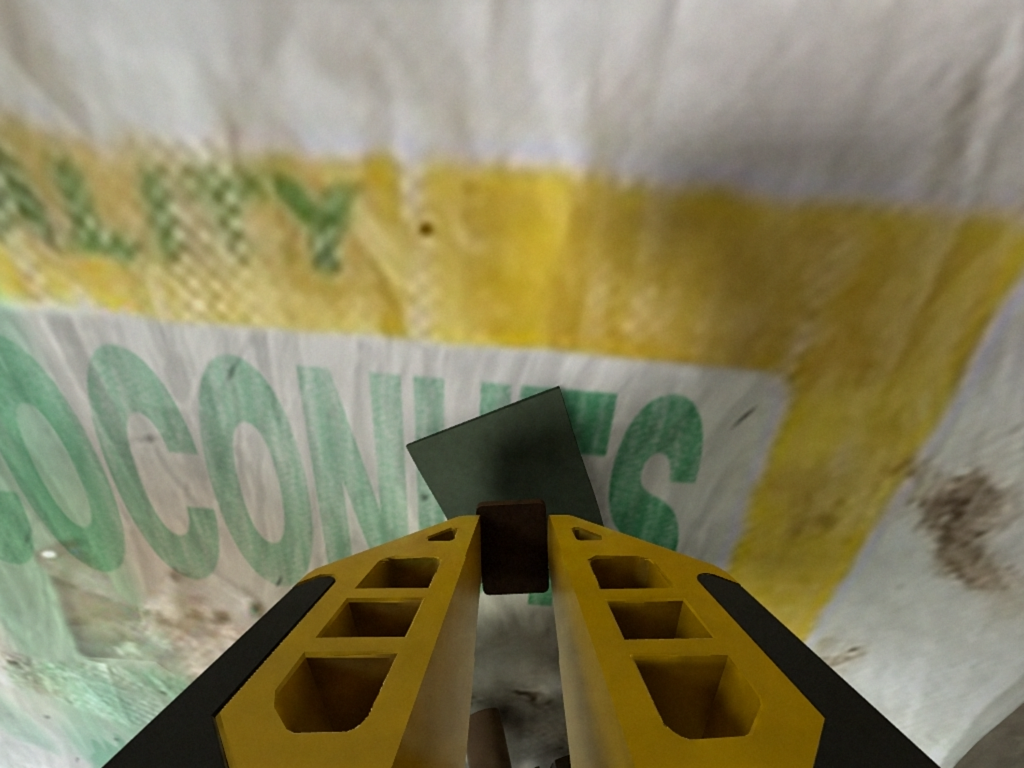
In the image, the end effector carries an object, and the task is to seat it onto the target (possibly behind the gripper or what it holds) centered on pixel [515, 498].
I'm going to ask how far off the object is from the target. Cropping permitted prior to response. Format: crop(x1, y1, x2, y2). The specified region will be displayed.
crop(310, 240, 710, 640)
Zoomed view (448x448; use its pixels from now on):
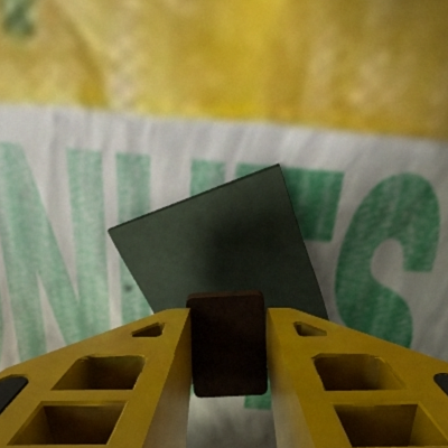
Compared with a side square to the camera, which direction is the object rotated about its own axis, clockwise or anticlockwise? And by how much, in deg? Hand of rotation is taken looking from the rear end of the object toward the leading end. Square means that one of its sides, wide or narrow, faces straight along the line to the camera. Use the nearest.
3° anticlockwise
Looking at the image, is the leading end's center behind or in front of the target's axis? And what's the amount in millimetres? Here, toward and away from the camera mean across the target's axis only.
5.8 mm in front
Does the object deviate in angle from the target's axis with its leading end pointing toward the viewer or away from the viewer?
away
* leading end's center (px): [227, 342]
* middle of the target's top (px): [229, 289]
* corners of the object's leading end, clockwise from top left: [185, 292], [263, 289], [267, 388], [194, 392]
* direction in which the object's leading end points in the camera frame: [0.00, -0.22, 0.97]
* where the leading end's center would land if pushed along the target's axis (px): [229, 271]
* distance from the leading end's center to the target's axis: 5.8 mm
